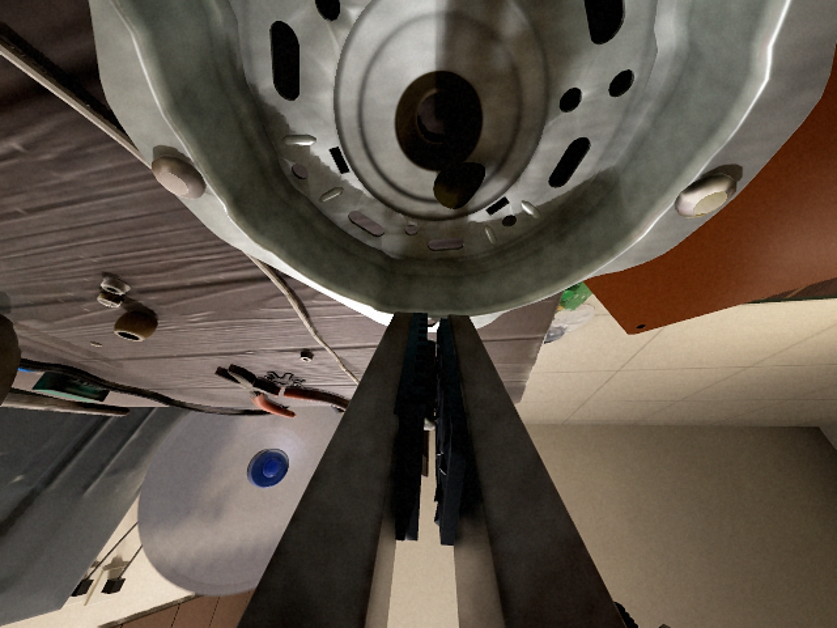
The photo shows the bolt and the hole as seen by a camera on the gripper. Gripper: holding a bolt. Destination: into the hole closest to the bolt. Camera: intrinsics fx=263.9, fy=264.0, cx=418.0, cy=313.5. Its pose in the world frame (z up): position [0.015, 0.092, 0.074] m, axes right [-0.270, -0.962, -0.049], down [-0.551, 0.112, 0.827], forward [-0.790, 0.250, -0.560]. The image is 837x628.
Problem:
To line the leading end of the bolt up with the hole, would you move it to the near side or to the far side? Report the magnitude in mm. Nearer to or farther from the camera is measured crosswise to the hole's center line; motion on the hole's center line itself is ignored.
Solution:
Near side, 3.0 mm
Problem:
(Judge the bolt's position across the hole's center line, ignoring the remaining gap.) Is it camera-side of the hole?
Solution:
No.
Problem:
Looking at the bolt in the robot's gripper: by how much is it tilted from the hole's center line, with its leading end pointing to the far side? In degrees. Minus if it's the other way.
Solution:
-2.0
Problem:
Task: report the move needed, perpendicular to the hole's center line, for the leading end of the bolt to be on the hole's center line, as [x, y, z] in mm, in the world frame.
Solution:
[3.0, -0.3, 0.0]
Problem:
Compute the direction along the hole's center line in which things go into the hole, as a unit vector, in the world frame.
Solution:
[0.00, 0.00, -1.00]
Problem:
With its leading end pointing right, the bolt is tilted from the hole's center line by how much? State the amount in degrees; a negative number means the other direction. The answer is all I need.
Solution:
+0.6
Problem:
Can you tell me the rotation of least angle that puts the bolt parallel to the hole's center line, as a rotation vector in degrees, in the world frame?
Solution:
[1, 2, 0]
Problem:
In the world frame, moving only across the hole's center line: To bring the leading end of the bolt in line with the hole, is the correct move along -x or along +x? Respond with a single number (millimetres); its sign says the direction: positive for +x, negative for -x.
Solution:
+3.0
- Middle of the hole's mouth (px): (428, 323)
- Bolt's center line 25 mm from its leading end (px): (426, 424)
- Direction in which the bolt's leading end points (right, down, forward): [0.06, -0.85, 0.53]
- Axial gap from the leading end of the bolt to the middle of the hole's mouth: 4.7 mm
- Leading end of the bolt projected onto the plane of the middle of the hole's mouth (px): (430, 328)
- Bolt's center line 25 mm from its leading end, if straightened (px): (427, 423)
